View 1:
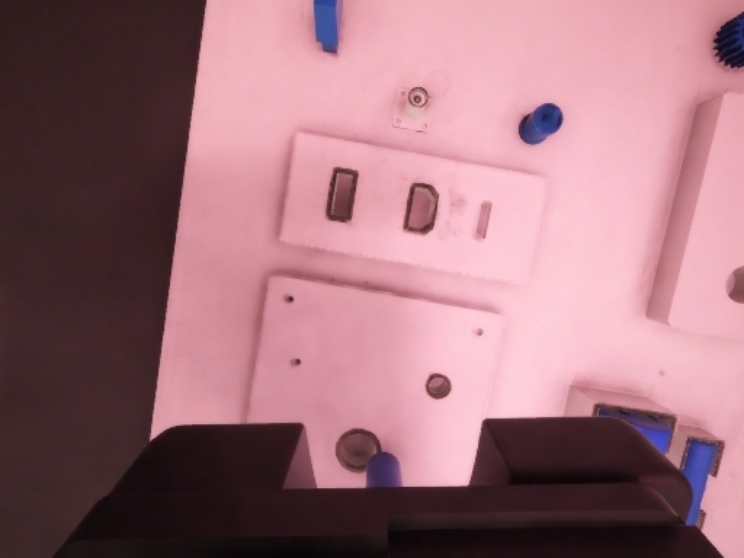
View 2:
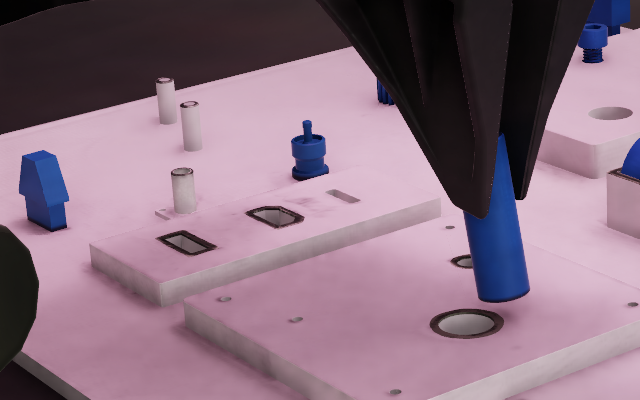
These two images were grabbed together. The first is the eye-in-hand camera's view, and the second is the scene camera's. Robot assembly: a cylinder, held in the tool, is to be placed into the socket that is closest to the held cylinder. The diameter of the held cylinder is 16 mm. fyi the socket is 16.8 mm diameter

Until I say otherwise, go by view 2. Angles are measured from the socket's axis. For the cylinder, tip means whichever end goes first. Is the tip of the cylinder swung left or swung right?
It's swung right.
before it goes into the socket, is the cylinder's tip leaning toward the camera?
yes
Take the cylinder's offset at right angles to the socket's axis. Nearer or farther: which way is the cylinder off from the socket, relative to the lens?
Farther
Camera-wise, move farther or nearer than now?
Nearer
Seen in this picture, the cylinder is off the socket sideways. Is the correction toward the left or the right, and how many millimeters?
Toward the left, 11.8 mm
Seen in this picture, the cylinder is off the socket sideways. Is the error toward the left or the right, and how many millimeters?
Toward the right, 11.8 mm
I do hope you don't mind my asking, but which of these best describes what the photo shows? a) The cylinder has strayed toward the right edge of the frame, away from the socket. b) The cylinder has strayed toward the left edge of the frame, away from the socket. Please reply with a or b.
a
